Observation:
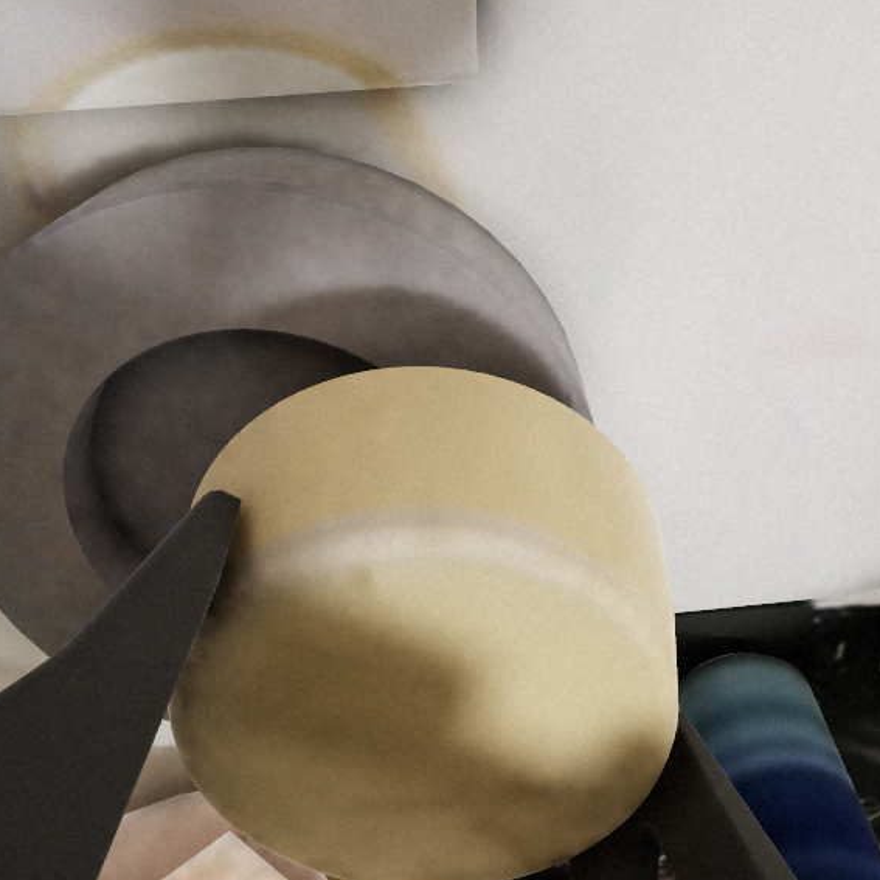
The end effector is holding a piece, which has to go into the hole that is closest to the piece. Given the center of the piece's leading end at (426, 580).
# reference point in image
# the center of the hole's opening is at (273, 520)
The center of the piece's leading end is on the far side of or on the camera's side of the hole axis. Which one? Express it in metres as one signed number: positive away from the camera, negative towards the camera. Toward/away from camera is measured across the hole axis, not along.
-0.0121
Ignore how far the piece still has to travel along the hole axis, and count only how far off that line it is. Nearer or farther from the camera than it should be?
nearer
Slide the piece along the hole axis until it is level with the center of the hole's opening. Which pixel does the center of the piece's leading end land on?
(432, 489)
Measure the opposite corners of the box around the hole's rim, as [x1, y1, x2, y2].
[63, 329, 475, 669]
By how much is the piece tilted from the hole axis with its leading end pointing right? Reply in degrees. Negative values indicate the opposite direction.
-1.3
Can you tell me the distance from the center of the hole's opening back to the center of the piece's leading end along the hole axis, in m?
0.0232 m
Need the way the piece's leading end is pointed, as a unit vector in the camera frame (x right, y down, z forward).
[-0.02, -0.51, 0.86]
